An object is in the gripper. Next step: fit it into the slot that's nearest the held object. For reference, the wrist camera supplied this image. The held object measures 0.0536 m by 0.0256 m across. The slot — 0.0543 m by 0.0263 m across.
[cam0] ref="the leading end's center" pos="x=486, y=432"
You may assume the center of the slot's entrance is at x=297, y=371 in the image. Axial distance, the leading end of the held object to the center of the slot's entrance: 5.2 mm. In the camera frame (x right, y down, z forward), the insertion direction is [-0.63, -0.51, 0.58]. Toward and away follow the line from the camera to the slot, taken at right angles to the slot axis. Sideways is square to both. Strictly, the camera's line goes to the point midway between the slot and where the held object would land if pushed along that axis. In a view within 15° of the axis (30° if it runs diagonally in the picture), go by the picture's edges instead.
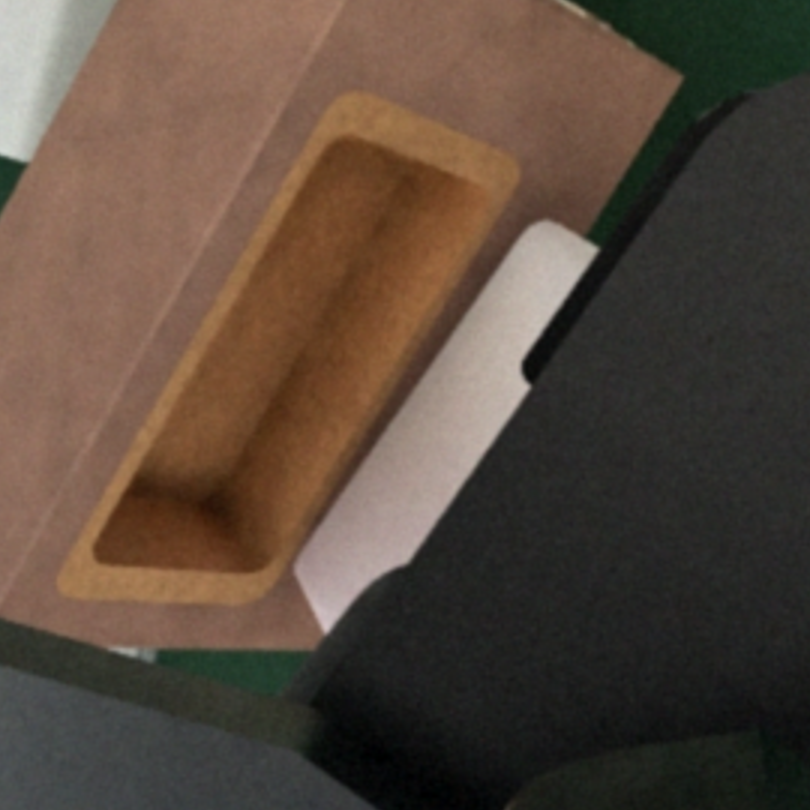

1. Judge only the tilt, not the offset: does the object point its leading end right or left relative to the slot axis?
right
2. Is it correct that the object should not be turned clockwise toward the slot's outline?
Yes
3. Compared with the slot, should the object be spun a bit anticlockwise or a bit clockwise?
anticlockwise
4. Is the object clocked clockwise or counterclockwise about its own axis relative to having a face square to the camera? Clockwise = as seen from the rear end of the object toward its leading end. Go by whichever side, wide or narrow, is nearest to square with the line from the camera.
counterclockwise
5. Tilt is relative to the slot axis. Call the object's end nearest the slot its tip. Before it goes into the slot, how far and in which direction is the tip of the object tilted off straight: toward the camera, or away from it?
15° away from the camera
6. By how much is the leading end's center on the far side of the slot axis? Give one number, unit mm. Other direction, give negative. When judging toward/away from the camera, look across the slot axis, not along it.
27
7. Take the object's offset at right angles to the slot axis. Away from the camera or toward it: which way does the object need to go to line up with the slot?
toward
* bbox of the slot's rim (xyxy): [81, 126, 498, 575]
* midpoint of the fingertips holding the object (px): x=719, y=695
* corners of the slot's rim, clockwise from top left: x=335, y=126, x=498, y=192, x=266, y=575, x=81, y=564
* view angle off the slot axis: 49°
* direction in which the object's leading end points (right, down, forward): [-0.45, -0.44, 0.78]
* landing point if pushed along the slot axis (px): x=461, y=408
